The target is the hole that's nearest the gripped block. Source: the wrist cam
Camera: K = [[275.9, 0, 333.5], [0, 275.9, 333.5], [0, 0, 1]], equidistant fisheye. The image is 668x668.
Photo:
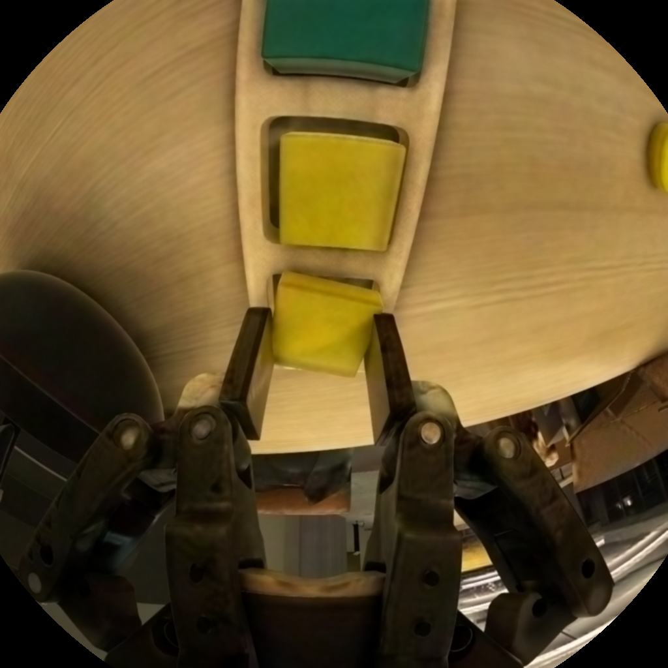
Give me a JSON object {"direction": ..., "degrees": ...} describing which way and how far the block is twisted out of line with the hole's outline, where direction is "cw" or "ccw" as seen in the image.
{"direction": "cw", "degrees": 9}
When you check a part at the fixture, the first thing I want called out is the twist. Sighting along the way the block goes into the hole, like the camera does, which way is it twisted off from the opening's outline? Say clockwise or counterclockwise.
clockwise
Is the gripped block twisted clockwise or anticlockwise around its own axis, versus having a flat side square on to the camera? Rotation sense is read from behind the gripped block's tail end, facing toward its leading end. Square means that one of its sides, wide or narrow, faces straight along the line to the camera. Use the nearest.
clockwise
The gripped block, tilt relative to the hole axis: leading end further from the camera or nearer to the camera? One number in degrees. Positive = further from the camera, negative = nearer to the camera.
7
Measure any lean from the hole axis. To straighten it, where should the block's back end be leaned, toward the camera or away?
It should be leaned away from the camera.
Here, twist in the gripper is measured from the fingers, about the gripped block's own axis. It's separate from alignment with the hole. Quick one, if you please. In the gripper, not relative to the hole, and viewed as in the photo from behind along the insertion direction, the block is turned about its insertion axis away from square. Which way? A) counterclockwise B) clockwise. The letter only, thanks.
B
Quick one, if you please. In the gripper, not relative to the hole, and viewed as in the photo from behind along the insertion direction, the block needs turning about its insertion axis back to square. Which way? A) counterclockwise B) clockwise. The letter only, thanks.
A
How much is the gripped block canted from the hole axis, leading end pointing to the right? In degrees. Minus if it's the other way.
1
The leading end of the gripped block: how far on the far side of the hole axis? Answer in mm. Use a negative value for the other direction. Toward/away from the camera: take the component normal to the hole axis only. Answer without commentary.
-4.8
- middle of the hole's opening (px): [320, 320]
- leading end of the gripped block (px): [321, 319]
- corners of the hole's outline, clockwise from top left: [265, 273], [382, 280], [364, 356], [272, 352]
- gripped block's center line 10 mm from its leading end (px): [320, 336]
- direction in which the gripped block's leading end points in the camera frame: [-0.01, -0.60, 0.80]
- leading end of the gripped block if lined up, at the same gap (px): [320, 329]
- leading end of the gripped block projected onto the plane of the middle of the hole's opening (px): [321, 310]
